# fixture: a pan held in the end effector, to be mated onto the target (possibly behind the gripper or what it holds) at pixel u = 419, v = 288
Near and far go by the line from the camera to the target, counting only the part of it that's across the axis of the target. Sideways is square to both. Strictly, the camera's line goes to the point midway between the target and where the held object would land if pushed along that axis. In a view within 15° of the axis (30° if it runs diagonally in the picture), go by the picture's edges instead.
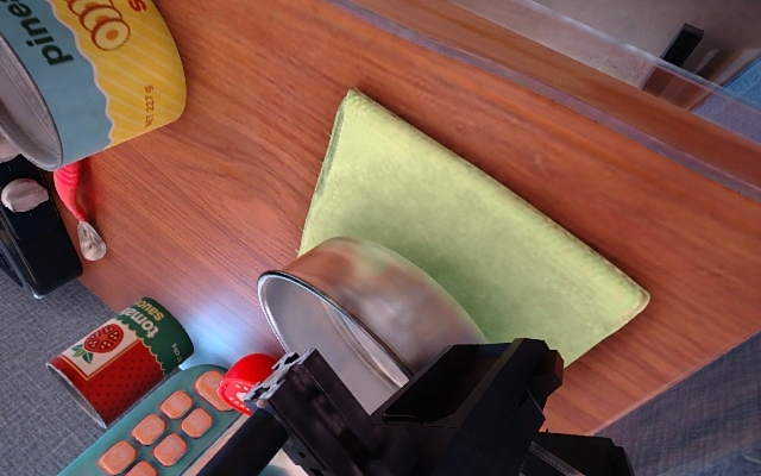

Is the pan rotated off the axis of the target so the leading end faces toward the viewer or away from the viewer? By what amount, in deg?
11° toward

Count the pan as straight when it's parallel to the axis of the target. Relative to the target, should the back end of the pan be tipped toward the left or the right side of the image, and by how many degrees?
Toward the right side, 5 degrees

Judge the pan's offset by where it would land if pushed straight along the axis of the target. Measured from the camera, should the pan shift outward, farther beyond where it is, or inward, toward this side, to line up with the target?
Inward

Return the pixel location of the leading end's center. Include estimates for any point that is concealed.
(406, 331)

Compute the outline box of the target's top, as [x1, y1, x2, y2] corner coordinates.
[290, 91, 655, 428]

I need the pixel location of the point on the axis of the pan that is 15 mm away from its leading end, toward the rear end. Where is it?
(379, 359)

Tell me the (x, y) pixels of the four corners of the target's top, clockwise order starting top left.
(339, 91), (655, 309), (476, 428), (290, 277)

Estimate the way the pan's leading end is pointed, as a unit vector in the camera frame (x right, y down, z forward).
[0.66, -0.57, 0.49]

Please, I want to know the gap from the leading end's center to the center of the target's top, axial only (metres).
0.010

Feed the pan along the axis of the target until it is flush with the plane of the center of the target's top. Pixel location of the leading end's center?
(419, 314)
